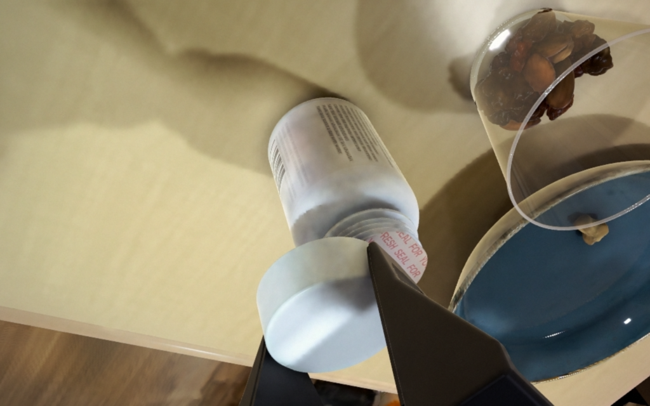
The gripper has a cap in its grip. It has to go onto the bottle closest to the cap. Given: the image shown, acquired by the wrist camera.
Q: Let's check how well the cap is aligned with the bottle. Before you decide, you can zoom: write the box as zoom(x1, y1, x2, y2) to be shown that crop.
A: zoom(150, 56, 500, 406)
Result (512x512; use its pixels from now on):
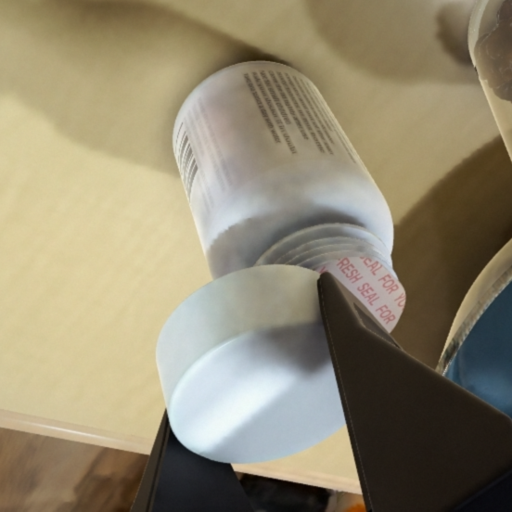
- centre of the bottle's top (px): (335, 318)
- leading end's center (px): (254, 339)
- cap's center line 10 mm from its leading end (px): (266, 373)
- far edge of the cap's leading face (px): (280, 395)
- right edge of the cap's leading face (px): (347, 302)
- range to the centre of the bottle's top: 19.4 cm
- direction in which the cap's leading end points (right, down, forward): [-0.25, -0.61, 0.76]
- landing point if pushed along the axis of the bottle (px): (246, 313)
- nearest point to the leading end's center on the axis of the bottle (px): (346, 343)
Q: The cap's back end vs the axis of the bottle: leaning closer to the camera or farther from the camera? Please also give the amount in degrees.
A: 0°
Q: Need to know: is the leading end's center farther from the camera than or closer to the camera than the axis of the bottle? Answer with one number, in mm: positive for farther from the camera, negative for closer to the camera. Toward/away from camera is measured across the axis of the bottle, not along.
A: -13
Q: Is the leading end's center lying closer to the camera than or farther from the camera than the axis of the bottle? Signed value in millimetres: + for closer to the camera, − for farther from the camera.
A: +13
